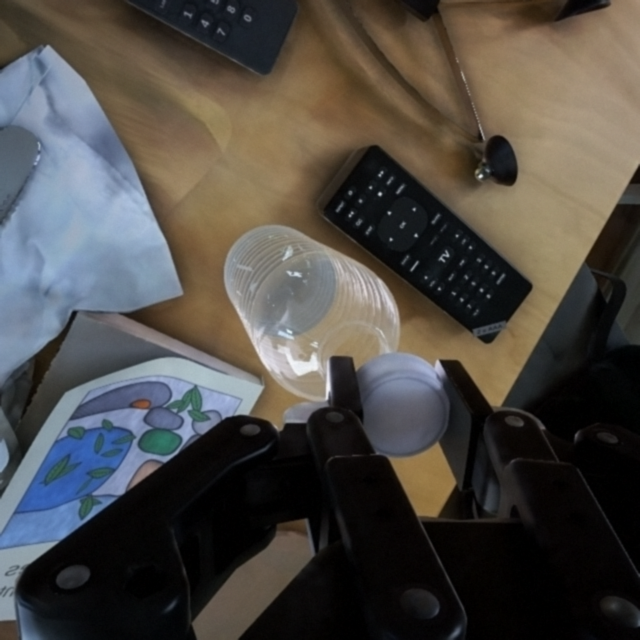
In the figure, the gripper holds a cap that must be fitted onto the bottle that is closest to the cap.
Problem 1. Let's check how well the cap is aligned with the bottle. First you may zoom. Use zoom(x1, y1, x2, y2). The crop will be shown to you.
zoom(290, 300, 530, 540)
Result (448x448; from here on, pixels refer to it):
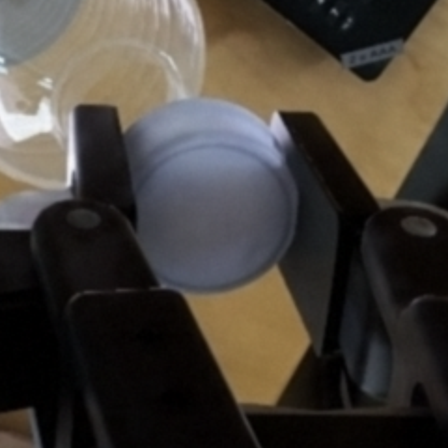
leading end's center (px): (195, 181)
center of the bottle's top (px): (120, 107)
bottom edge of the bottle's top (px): (119, 173)
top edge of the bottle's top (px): (121, 38)
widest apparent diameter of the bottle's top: 141 px
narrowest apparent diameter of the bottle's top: 126 px
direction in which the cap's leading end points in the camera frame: [-0.03, -0.32, 0.95]
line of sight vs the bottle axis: 26 degrees
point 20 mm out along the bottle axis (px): (155, 142)
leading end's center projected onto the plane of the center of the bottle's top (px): (109, 95)
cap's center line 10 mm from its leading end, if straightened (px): (221, 207)
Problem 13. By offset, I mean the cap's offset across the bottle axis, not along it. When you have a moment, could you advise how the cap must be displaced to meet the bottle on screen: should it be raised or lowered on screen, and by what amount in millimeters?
Lowered, 2.6 mm
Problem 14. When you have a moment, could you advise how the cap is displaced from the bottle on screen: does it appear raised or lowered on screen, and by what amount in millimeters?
Raised, 2.6 mm
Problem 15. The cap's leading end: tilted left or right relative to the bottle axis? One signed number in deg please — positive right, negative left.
13
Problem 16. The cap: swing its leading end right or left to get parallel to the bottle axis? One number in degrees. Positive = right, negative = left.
-13
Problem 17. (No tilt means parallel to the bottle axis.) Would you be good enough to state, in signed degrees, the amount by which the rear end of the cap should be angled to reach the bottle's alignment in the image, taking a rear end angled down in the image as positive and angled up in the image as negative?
-4°
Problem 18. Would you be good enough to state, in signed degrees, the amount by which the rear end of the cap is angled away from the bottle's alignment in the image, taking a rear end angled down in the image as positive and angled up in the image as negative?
+4°
